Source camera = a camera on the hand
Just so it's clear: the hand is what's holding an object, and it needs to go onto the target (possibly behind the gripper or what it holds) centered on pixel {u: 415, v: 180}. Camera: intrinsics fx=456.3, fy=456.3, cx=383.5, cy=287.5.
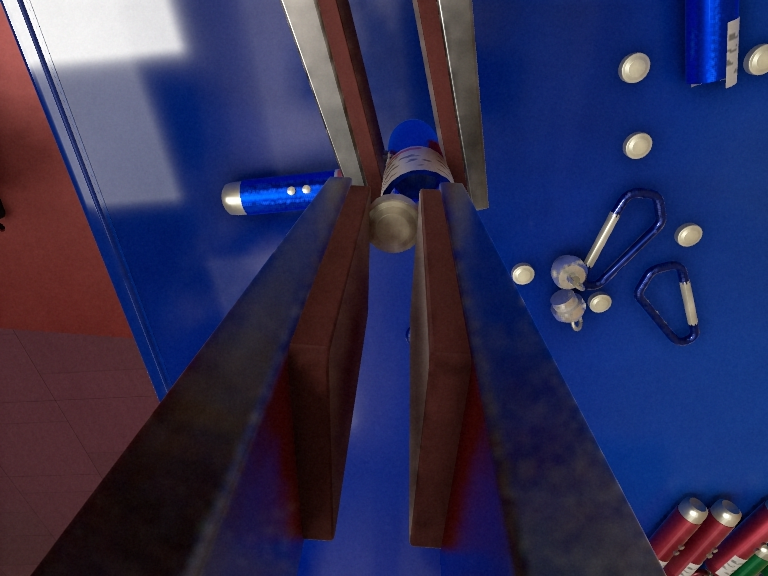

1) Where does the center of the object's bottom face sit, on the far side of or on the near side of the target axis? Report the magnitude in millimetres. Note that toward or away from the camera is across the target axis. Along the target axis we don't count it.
0 mm
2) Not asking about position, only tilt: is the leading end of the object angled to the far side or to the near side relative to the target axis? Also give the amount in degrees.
3° to the near side
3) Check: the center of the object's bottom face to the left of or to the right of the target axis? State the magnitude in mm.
4 mm left
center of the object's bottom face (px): (393, 219)
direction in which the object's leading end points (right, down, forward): [0.05, -0.53, 0.84]
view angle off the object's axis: 24°
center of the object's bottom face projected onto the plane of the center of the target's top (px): (396, 178)
